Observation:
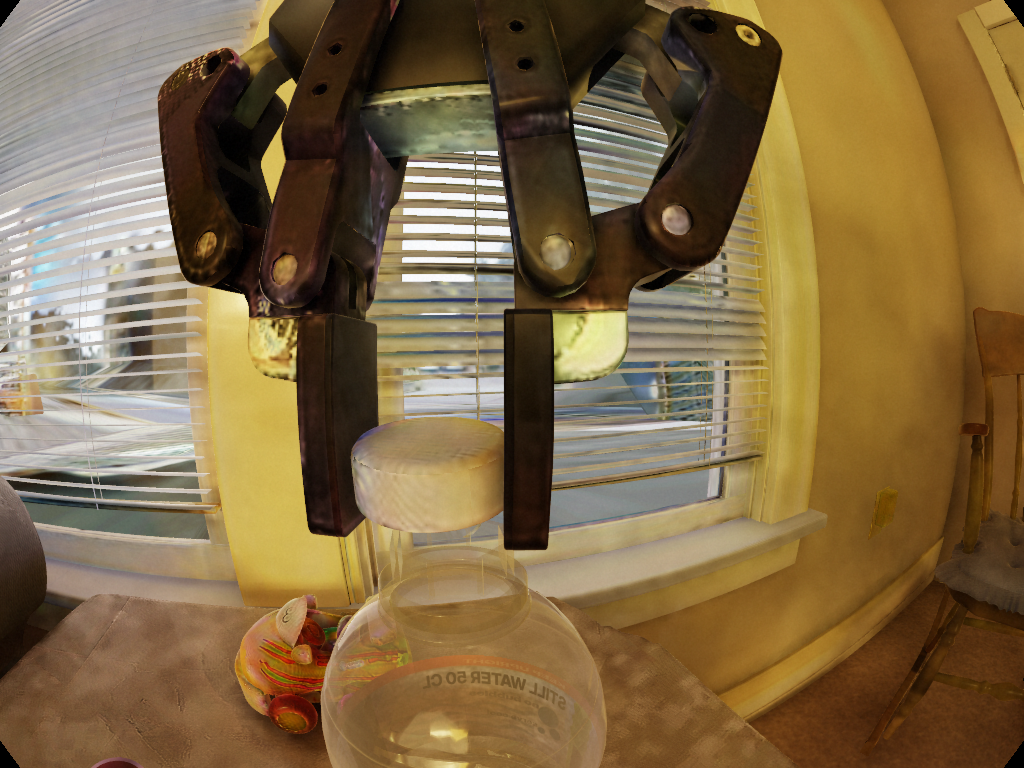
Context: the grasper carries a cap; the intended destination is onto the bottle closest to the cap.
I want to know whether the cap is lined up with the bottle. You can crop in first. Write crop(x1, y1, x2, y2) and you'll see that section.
crop(250, 300, 560, 610)
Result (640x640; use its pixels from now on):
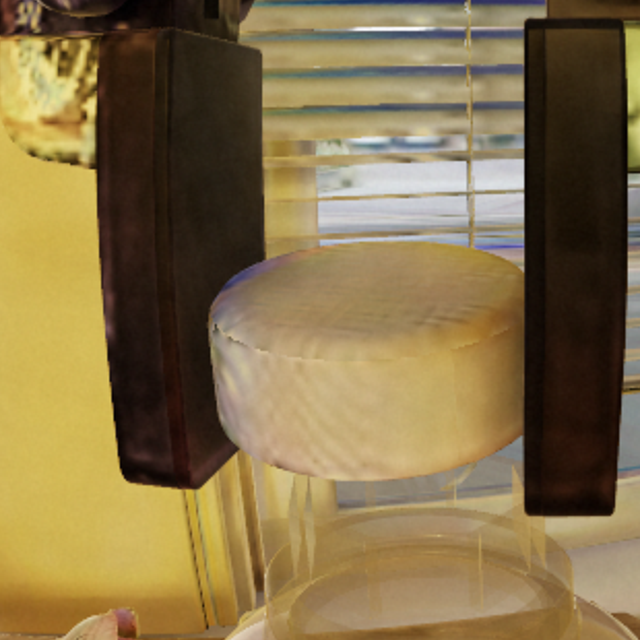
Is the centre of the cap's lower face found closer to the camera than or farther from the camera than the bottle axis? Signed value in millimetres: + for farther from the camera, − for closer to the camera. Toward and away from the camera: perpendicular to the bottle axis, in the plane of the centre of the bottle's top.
1.5
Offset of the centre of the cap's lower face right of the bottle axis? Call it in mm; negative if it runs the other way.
-2.6
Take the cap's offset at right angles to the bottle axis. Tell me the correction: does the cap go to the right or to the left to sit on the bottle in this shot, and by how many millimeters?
To the right, 2.6 millimeters
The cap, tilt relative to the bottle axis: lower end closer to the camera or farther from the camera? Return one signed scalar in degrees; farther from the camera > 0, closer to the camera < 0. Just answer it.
9
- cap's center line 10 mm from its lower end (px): (373, 292)
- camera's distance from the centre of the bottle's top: 8.2 cm
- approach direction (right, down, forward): [0.01, 1.00, 0.05]
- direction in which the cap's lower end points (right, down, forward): [0.01, 0.98, 0.21]
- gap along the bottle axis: 8.3 mm
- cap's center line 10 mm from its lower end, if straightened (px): (376, 287)
